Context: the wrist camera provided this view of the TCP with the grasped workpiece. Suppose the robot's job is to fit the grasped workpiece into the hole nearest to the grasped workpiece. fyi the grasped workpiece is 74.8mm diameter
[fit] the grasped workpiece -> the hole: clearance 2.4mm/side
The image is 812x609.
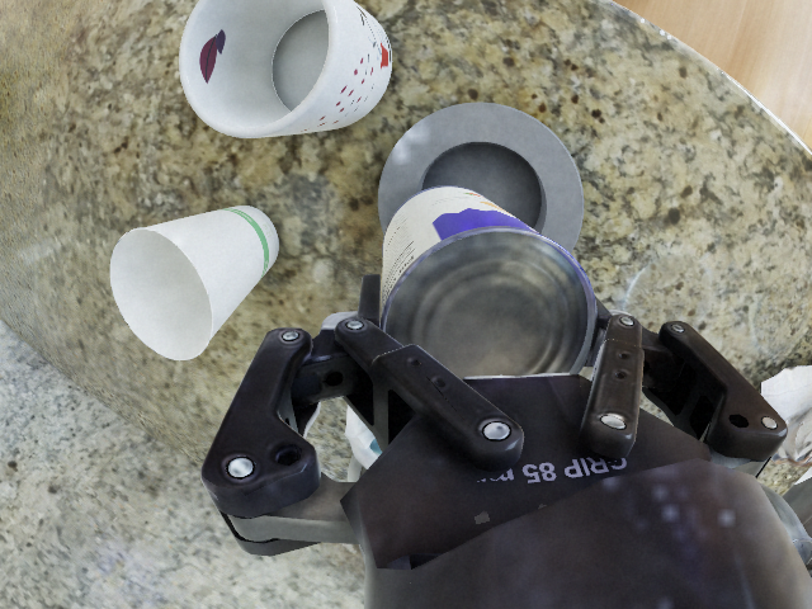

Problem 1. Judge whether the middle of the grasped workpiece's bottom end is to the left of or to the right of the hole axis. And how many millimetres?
17.4 mm left
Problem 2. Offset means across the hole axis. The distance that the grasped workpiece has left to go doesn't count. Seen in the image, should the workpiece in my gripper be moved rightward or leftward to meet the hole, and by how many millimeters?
Rightward, 17.4 mm
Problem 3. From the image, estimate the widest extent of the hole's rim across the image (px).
132
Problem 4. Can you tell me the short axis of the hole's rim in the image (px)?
127
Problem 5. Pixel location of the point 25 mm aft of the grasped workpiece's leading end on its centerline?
(454,262)
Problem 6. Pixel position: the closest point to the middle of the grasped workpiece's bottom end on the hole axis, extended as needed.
(479,214)
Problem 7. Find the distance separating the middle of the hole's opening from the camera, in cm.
24.9 cm
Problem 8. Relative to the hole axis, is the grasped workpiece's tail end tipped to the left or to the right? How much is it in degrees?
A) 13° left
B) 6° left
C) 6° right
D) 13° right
D
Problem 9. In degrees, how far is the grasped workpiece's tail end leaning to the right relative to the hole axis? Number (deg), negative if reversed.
+13
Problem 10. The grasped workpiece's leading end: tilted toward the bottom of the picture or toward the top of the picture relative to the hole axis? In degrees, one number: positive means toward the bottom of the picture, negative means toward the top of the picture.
+3
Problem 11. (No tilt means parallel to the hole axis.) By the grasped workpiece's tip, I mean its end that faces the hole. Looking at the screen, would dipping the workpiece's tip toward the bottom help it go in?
No
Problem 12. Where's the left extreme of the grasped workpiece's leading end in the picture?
(382,249)
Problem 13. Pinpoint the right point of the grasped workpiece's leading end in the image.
(509,250)
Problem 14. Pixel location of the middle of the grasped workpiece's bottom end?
(447,249)
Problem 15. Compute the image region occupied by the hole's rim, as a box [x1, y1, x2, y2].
[414, 141, 546, 270]
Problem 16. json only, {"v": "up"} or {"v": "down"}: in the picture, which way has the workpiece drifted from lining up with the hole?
{"v": "down"}
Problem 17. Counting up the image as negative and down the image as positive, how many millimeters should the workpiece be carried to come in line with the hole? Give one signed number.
-21.9 mm
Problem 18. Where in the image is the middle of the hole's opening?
(480,208)
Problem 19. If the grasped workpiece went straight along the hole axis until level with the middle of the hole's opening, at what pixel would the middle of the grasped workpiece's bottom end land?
(450,240)
